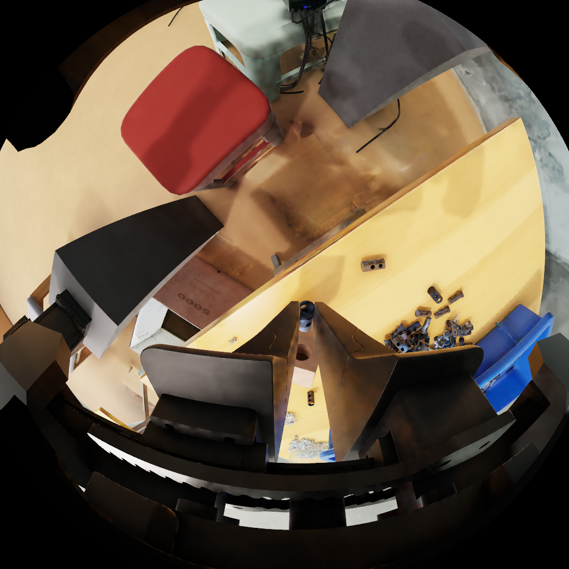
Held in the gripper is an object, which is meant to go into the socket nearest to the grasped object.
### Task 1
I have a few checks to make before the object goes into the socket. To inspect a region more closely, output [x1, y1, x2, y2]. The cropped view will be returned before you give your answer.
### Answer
[250, 290, 350, 390]
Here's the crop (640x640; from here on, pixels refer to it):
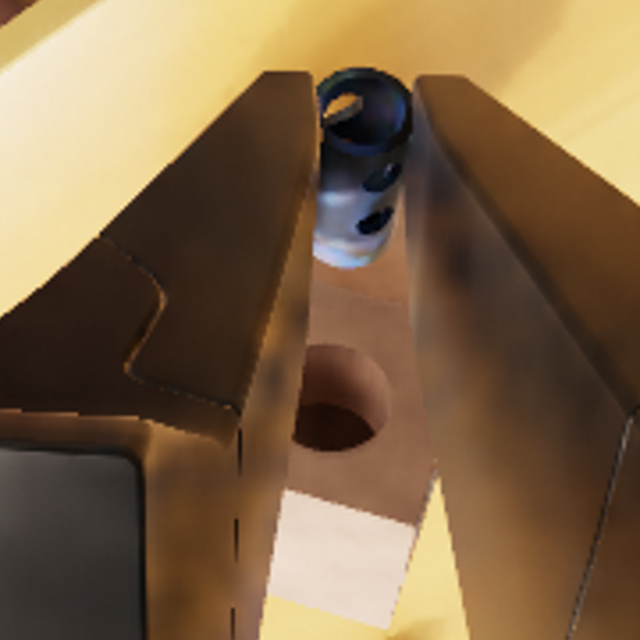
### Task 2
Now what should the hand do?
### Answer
Tilt the object's rear end 8 degrees away from the camera, pivoting on its leading end. Shift the object 0.0089 m toward the camera. Then push it straight in.
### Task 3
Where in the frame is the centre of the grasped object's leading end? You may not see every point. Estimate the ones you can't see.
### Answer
(346, 228)
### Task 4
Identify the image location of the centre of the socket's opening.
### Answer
(328, 396)
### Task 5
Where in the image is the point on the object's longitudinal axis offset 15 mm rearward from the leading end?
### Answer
(360, 132)
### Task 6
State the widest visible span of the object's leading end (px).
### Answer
96 px
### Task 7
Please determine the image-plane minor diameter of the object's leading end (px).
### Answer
82 px
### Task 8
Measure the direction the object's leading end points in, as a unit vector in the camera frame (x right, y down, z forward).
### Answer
[0.00, 0.66, 0.75]
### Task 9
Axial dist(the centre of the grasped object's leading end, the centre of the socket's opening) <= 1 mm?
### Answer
No
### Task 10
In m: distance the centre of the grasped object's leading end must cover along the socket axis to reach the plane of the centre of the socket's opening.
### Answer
0.0139 m
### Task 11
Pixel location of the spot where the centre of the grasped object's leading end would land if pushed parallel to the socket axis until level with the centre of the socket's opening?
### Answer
(336, 318)
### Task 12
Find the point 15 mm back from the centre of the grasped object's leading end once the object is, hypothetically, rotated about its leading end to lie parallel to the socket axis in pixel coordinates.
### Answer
(359, 110)
